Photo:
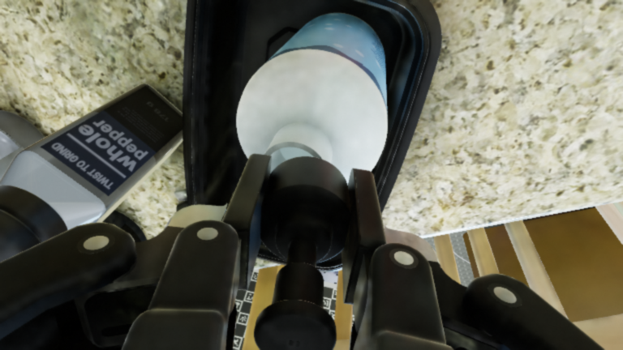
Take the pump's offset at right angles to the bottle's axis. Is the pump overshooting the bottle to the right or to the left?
right
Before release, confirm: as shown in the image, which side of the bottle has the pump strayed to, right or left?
Right
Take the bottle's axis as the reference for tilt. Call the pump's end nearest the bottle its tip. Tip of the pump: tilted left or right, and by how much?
Left by 6°
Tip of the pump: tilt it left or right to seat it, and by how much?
Right by 6°
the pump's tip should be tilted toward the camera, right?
yes
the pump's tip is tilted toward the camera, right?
no
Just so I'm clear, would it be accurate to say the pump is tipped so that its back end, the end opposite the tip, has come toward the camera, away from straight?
Yes
